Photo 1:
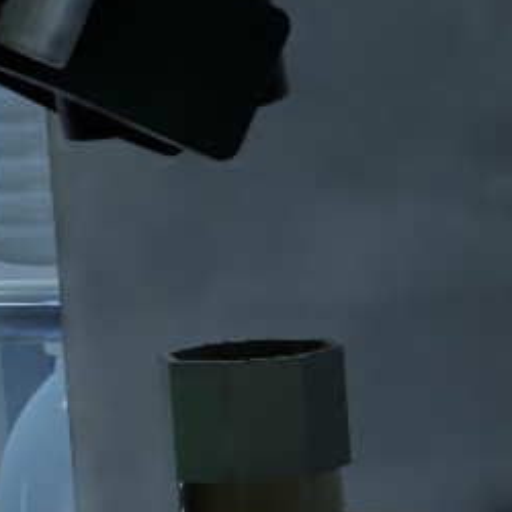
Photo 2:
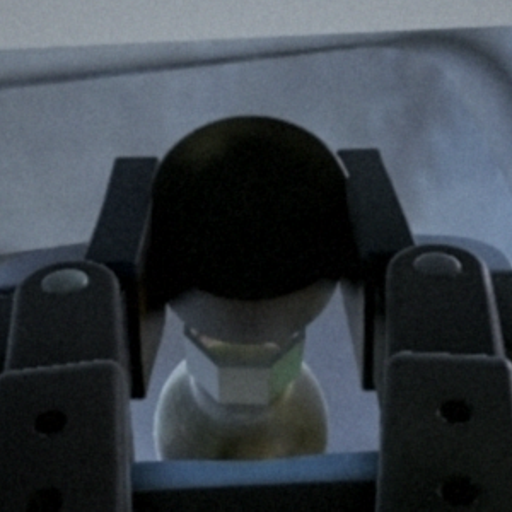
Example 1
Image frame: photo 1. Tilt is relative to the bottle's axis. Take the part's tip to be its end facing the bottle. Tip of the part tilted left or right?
Right

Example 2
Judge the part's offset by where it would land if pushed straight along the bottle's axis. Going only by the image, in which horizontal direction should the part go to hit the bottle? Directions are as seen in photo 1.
Rightward

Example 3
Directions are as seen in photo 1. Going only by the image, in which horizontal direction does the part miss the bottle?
Leftward

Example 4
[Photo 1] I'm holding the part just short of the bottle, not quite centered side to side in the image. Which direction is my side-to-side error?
Leftward.

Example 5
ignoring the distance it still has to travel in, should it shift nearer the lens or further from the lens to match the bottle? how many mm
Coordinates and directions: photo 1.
further from the lens, 1.7 mm

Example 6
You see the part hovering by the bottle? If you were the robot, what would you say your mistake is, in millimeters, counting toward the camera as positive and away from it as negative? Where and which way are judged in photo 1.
+1.7 mm
